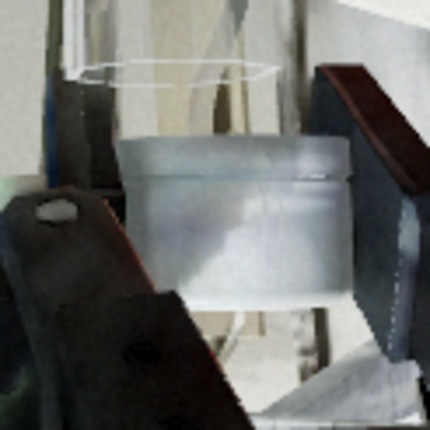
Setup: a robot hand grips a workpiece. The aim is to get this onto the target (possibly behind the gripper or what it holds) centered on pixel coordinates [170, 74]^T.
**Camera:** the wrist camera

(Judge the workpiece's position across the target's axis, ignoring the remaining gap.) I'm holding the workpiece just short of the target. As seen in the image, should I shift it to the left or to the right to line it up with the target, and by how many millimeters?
To the left, 6.2 mm
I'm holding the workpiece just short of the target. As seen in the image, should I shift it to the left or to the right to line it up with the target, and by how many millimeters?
To the left, 6.2 mm
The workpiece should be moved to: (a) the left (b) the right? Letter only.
a
